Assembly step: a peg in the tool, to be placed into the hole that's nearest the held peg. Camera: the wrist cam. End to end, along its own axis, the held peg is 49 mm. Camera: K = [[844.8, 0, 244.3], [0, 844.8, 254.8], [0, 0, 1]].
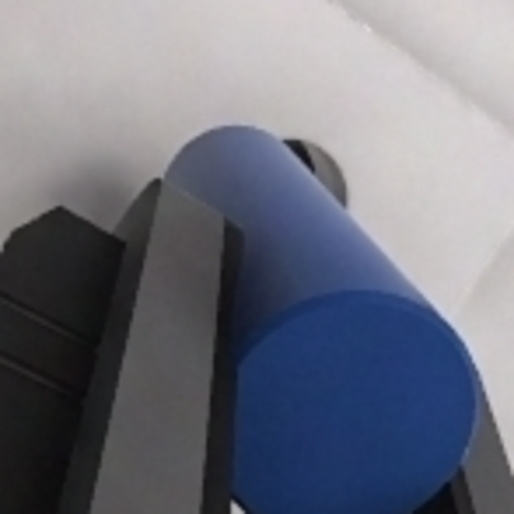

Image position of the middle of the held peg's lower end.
(234, 196)

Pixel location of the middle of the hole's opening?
(284, 205)

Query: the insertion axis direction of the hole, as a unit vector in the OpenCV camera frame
[-0.23, -0.29, 0.93]

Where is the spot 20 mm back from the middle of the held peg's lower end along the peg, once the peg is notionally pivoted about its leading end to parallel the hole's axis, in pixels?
(283, 246)

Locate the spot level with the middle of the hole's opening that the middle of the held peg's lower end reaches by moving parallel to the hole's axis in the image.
(209, 172)

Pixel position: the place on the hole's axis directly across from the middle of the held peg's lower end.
(317, 233)

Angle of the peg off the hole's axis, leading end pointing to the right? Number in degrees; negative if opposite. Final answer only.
5

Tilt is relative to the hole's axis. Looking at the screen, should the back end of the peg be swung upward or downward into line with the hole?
upward

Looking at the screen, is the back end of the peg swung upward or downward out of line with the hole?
downward

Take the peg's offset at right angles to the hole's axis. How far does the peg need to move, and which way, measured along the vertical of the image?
4.8 mm toward the bottom

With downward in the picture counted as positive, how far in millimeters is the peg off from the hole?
-4.8 mm
